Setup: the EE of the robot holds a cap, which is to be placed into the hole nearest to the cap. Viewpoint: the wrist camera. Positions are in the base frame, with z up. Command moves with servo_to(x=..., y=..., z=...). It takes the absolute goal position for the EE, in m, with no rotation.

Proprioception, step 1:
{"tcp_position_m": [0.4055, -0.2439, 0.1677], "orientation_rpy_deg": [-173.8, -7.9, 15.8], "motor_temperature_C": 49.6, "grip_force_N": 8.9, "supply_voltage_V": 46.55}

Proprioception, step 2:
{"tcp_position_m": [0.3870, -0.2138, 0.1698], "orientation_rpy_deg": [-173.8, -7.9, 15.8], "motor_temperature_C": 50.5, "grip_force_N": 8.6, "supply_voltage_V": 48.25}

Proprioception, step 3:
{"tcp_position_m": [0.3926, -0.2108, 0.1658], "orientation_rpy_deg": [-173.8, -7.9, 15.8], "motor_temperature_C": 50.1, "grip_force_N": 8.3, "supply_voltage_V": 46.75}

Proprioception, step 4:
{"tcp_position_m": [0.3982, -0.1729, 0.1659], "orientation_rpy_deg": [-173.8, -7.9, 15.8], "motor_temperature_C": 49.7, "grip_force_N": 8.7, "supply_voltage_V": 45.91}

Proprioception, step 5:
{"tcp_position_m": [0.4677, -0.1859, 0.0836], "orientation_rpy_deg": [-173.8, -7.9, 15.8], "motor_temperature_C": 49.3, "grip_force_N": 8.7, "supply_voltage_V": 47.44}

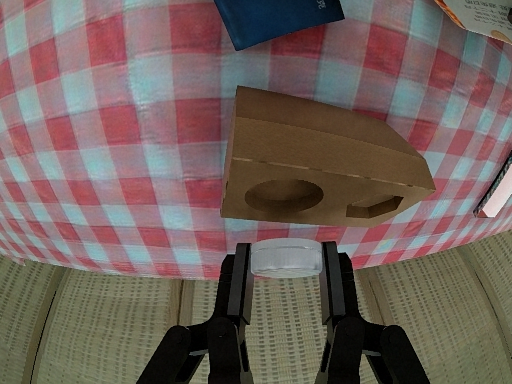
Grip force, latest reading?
8.7 N
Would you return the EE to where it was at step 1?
servo_to(x=0.4055, y=-0.2439, z=0.1677)
